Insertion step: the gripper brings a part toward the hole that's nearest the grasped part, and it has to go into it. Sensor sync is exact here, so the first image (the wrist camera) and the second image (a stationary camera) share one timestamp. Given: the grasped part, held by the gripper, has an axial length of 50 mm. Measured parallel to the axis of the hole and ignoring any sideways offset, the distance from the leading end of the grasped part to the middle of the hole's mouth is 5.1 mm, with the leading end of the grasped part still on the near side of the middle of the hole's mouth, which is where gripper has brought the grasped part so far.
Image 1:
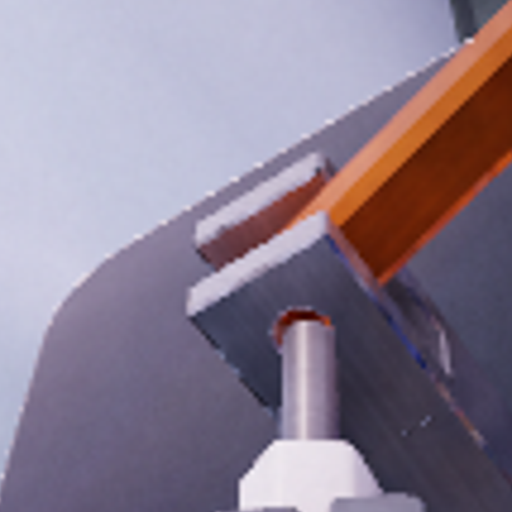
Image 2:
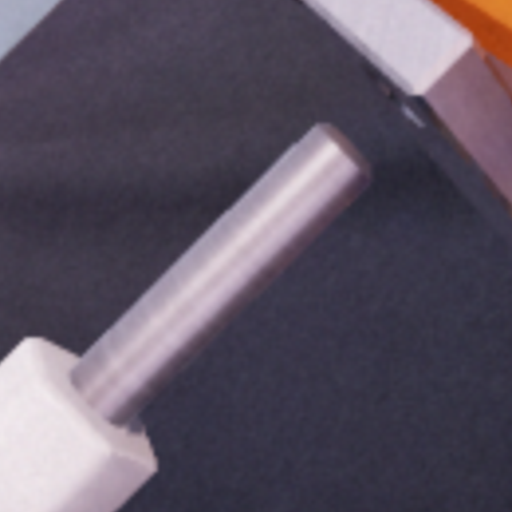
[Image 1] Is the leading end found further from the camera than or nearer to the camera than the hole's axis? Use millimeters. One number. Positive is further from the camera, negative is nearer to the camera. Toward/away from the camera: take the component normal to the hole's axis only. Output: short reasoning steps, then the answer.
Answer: Image 1: leading end at x=308, y=338, hole at x=301, y=333
Image 2: leading end at x=351, y=144, hole at x=392, y=93
Let g be the gap along the axis, d the offset away from image 1's camera, and s the offset to the right in image 1
s ≈ 0.9 mm
In image 1 it looks 0.6 mm out along the axis: 0.54 g + 0.84 d = 0.6
In image 2 it looks 4.9 mm out along the axis: 1.0 g + 0.06 d - 0.01 s = 4.9
Solving: g = 5.1 mm, d = -2.5 mm
So: -2.5
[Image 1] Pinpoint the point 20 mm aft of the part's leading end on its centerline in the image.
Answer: x=309, y=440
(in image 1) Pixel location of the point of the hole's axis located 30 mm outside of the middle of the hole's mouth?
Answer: x=301, y=489
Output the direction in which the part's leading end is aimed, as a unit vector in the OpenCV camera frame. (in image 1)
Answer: [0.05, -0.56, 0.83]
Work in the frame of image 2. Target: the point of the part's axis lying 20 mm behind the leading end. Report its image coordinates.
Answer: x=167, y=328
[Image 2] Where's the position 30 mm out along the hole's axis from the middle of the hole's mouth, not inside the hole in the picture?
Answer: x=125, y=361
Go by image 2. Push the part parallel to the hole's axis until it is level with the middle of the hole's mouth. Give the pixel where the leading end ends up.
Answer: x=399, y=97
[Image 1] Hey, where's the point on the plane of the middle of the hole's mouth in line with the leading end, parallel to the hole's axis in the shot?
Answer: x=308, y=314
